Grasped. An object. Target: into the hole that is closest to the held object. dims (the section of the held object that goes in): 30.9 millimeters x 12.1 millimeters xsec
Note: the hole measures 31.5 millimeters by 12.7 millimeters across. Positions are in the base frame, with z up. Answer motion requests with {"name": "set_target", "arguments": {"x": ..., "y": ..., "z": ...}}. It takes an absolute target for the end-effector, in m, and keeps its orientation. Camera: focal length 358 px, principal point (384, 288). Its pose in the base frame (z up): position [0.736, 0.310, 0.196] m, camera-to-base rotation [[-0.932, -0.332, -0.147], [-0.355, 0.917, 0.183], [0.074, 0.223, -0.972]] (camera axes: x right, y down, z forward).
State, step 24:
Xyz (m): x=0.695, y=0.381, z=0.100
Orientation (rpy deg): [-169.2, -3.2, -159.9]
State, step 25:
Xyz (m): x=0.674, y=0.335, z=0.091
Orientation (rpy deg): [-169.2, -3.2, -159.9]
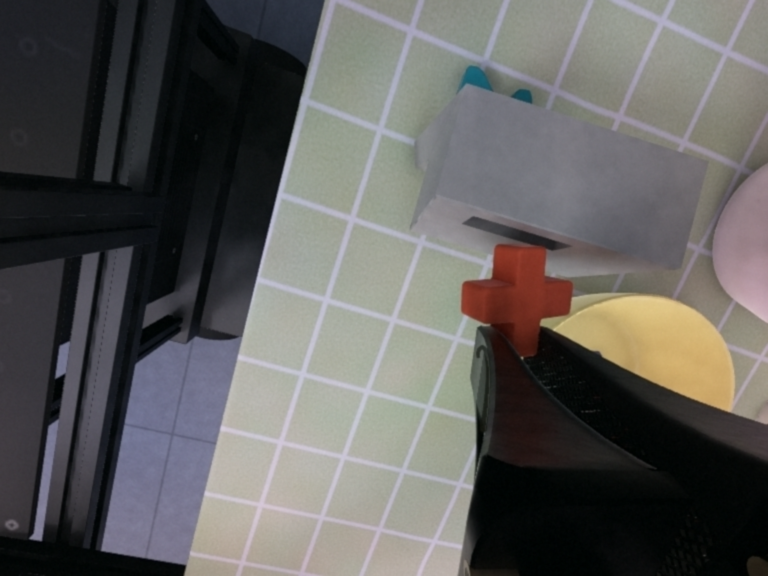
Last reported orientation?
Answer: [-169.2, -3.2, -159.9]
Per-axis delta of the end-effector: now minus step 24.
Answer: x=-0.021, y=-0.046, z=-0.009
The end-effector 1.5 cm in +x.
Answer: {"name": "set_target", "arguments": {"x": 0.689, "y": 0.335, "z": 0.091}}
